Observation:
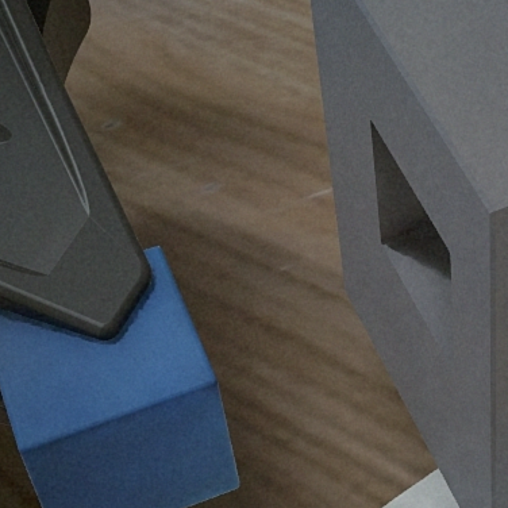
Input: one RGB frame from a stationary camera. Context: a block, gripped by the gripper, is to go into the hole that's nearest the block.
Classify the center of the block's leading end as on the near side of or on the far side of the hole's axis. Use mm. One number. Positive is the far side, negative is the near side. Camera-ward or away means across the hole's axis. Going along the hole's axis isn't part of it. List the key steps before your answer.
Leading end at [201, 366], hole at [412, 247]
Gap along the axis ≈ 34.2 mm
Pushed straight in, it lands at [427, 283]
Its miss has a component of 1.2 px to the near side
Scale that way ≈ 1.58 px/mm
Offset = 1.2 / 1.58 = 0.8 mm
Answer: -0.8
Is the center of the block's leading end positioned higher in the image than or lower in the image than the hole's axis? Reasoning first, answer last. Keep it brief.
Leading end at [201, 366], hole at [412, 247]
Gap along the axis ≈ 34.2 mm
Pushed straight in, it lands at [427, 283]
Its miss has a component of 38.8 px toward the bottom of the picture
Scale that way ≈ 6.9 px/mm
Offset = 38.8 / 6.9 = 5.6 mm
Answer: Lower
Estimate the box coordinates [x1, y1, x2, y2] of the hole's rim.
[370, 118, 454, 374]
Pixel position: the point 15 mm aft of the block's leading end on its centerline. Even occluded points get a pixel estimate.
[95, 403]
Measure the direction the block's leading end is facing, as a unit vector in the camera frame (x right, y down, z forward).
[0.91, -0.31, 0.27]
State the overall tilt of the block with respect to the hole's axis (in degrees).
1
